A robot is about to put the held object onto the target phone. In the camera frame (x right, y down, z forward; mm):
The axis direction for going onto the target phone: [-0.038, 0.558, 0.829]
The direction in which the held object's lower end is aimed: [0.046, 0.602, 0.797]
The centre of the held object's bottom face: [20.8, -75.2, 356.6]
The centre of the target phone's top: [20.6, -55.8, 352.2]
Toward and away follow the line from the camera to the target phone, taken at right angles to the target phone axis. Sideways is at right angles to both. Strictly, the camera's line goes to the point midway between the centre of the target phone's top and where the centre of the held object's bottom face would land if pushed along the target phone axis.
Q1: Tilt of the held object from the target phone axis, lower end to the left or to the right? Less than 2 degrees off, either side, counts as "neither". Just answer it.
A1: Right

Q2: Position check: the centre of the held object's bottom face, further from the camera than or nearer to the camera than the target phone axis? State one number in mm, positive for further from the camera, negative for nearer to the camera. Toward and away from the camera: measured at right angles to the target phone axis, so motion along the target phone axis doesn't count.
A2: +18.4

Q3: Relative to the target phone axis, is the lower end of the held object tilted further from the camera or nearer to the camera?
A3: Nearer

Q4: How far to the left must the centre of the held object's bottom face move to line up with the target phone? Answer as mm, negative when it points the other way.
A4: -2.3
